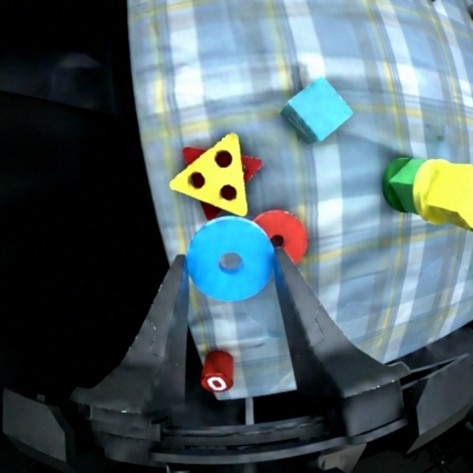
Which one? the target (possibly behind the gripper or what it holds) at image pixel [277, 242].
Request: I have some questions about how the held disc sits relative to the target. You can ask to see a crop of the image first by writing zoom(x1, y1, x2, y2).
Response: zoom(160, 140, 400, 380)
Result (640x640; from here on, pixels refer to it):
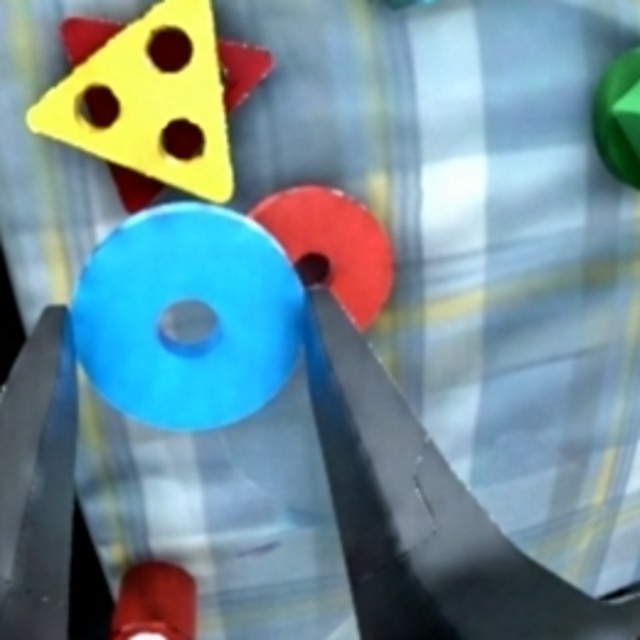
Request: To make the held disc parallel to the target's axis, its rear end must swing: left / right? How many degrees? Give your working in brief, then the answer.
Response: Leading end at [188, 313]
10 mm back along its center line: [189, 334]
If it were straight, that would be at [185, 334]
The difference has a component of 3.3 px right
At about 5.51 px/mm, that's 3.3 / 5.51 = 0.6 mm
Its rear end leans asin(0.6 / 10) = 3° that way, so its leading end points left
Answer: left, 3°
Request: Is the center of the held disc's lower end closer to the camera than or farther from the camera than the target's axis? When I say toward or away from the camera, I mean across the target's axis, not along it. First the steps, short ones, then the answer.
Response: Leading end at [188, 313], target at [312, 274]
Gap along the axis ≈ 42.6 mm
Pushed straight on, it lands at [194, 253]
Its miss has a component of 44.5 px closer to the camera
Scale that way ≈ 3.69 px/mm
Offset = 44.5 / 3.69 = 12.1 mm
Answer: closer
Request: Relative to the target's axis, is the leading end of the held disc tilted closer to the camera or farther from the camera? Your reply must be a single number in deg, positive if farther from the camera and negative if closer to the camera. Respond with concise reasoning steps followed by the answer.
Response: If it were straight, the held disc would be seen about 21° from end-on
It's seen about 22° from end-on
Its rear end leans 22 - 21 = 1° farther from the camera, so its leading end points closer to the camera
Answer: -1
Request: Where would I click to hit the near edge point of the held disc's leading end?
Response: [161, 205]
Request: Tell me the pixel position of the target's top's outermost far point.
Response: [325, 349]
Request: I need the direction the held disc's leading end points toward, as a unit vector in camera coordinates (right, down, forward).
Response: [-0.05, -0.28, 0.96]
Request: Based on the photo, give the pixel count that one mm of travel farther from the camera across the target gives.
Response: 3.6
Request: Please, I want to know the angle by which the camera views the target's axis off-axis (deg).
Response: 20°
